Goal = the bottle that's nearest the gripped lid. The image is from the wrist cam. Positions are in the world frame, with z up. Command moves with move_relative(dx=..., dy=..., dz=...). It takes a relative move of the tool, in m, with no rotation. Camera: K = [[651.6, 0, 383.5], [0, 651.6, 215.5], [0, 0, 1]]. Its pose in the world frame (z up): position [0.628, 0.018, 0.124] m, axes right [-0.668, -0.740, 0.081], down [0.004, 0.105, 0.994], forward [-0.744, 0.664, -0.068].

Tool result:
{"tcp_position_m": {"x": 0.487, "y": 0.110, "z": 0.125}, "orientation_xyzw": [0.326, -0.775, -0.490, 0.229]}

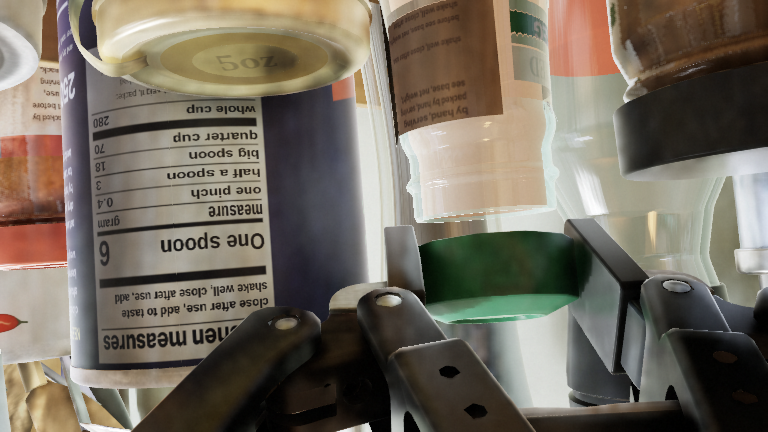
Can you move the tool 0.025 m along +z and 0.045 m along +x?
move_relative(dx=0.045, dy=0.000, dz=0.025)
